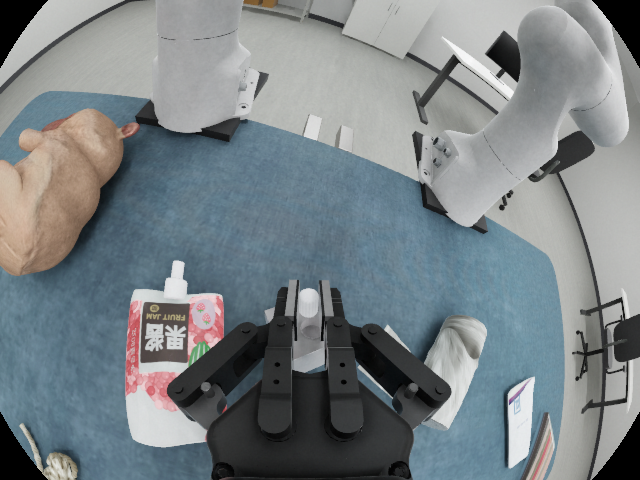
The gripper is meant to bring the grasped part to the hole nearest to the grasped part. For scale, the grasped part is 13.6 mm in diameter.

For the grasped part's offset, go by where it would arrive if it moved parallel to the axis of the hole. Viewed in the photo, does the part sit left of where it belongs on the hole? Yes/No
Yes
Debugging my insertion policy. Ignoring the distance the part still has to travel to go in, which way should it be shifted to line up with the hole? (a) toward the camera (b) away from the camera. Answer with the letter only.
a
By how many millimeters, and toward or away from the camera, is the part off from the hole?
6.7 mm away from the camera.
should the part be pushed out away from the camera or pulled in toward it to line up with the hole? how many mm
pulled in toward the camera, 6.7 mm
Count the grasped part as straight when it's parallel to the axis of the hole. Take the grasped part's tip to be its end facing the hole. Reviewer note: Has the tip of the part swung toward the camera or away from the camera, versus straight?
The tip has swung 5° toward the camera.
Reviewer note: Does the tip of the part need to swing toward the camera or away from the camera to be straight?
The tip needs to swing 5° away from the camera.
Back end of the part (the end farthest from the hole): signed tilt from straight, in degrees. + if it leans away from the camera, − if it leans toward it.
5°
